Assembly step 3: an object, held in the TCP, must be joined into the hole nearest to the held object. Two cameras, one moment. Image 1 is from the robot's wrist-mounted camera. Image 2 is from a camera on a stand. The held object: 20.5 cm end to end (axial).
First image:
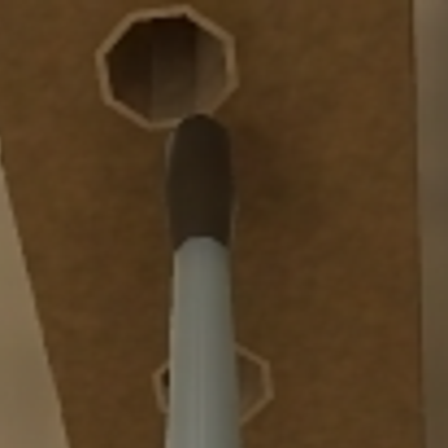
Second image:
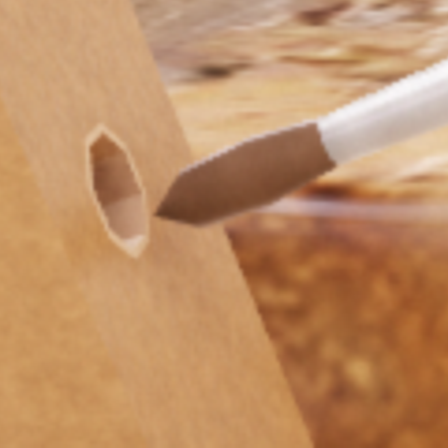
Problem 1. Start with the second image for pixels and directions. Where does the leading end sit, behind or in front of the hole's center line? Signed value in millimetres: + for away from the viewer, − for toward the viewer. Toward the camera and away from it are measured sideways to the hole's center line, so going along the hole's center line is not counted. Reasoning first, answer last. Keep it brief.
The second image: leading end at (152, 215), hole at (117, 190)
The first image: leading end at (199, 113), hole at (166, 69)
Let g be the gap along the axis, d the offset away from the second image's camera, and s the offset downward in the second image
s ≈ 3.1 mm
In the second image it looks 2.3 mm out along the axis: 0.93 g + 0.38 d = 2.3
In the first image it looks 2.8 mm across the axis (right is positive): 1.0 d - 0.1 s = 2.8
Solving: g = 1.2 mm, d = 3.1 mm
So: +3.1
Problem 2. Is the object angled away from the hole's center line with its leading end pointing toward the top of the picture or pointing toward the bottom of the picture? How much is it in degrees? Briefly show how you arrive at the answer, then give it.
Leading end at (152, 215)
20 mm back along its center line: (349, 133)
If it were straight, that would be at (355, 150)
The difference has a component of 17.3 px toward the top of the picture
At about 11.47 px/mm, that's 17.3 / 11.47 = 1.5 mm
Its tail end leans asin(1.5 / 20) = 4° that way, so its leading end points toward the bottom of the picture
So: down, 4°
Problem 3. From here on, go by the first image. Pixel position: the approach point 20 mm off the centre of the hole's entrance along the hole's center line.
(166, 246)
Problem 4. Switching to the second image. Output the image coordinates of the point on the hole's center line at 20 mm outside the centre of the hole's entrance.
(321, 123)
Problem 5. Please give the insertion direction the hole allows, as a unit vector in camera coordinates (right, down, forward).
[-0.90, 0.32, 0.30]
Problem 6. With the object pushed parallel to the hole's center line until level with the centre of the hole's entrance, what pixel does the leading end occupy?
(140, 219)
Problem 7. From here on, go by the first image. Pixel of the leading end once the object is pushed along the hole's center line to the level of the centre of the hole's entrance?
(198, 103)
